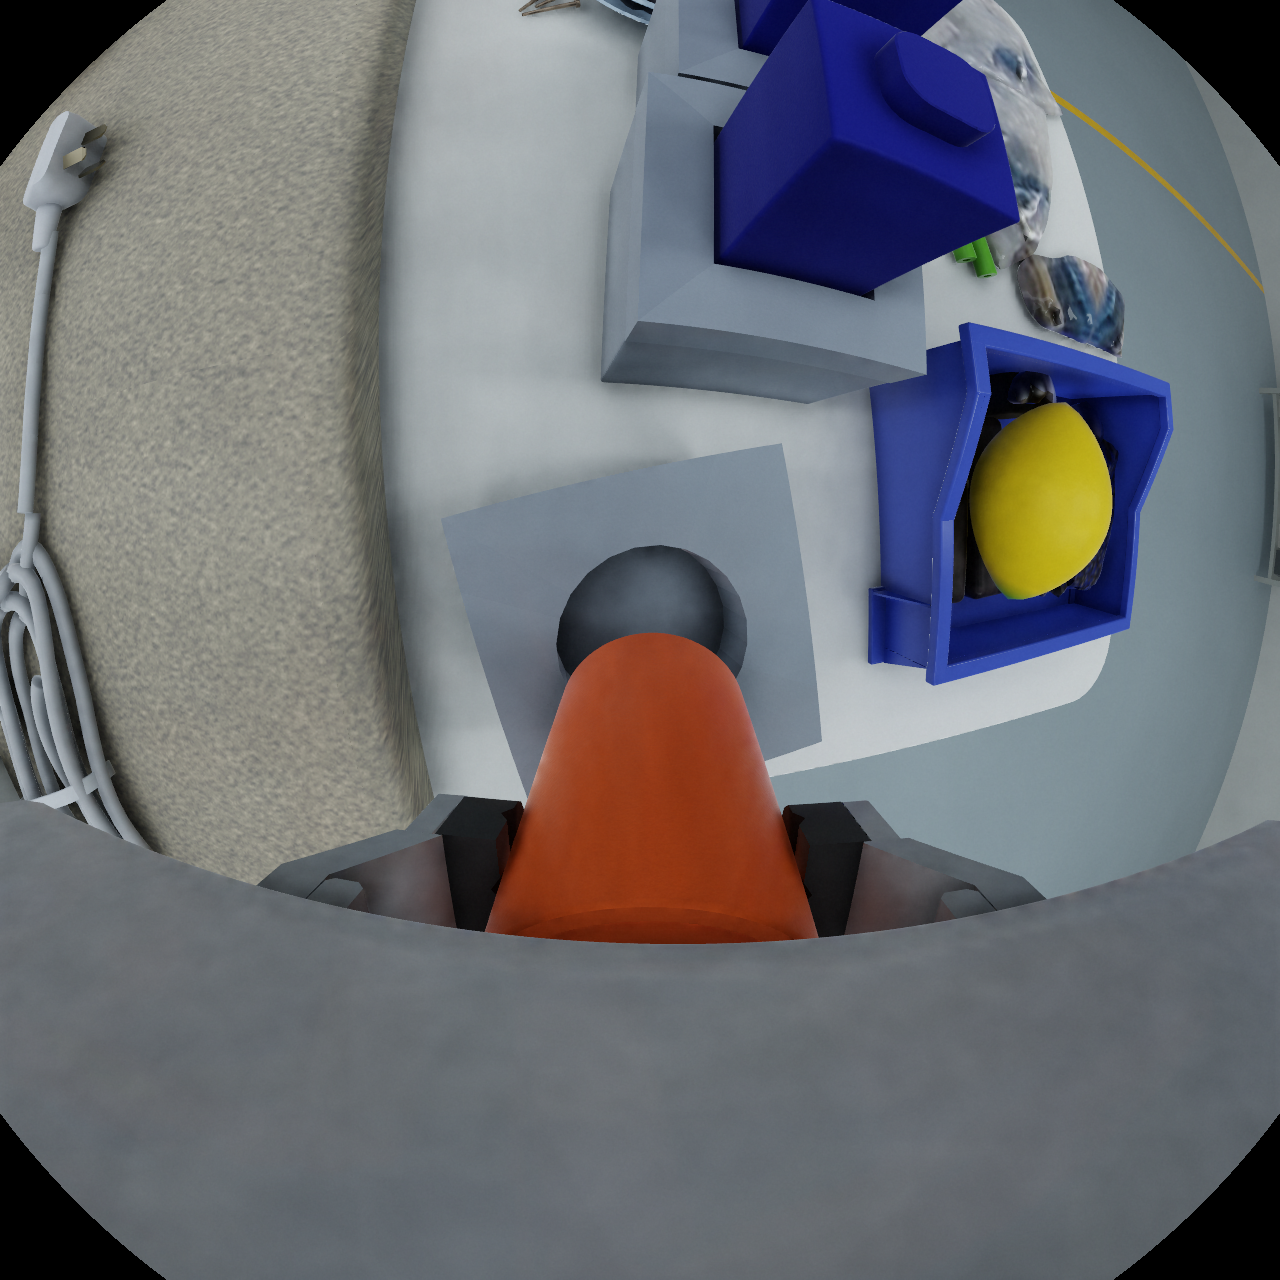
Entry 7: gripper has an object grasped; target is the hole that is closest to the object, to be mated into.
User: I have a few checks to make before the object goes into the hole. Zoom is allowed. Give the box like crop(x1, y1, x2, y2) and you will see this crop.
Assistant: crop(320, 370, 990, 1040)
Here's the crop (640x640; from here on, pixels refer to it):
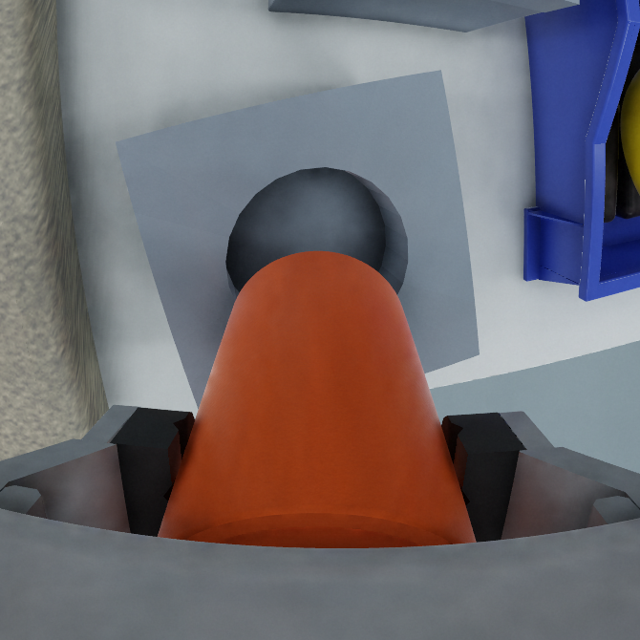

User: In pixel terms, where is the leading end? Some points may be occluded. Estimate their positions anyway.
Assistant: (317, 333)

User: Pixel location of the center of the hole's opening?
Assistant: (320, 261)

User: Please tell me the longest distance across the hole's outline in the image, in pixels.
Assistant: 186 px

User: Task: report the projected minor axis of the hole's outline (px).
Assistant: 174 px

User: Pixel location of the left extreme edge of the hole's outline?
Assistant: (225, 266)

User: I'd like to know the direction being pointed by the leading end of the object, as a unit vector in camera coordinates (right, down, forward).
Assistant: [0.02, -0.34, 0.94]

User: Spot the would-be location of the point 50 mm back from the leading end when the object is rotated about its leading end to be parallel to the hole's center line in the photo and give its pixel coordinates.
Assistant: (372, 433)

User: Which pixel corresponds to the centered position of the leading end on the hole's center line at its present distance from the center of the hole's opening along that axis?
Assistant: (327, 269)

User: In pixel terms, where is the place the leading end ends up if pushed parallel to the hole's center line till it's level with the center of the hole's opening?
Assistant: (311, 322)

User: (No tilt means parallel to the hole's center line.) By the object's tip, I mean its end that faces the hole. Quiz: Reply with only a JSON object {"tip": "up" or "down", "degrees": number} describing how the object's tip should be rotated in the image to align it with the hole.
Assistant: {"tip": "down", "degrees": 5}

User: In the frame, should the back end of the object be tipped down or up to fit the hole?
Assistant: up

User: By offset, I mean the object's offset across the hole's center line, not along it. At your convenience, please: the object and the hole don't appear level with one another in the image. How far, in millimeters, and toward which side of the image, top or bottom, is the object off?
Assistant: Toward the bottom, 18 mm

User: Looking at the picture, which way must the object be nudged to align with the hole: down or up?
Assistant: Up

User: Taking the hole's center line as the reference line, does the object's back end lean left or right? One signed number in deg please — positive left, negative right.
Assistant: +12

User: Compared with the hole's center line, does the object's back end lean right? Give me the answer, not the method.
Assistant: no
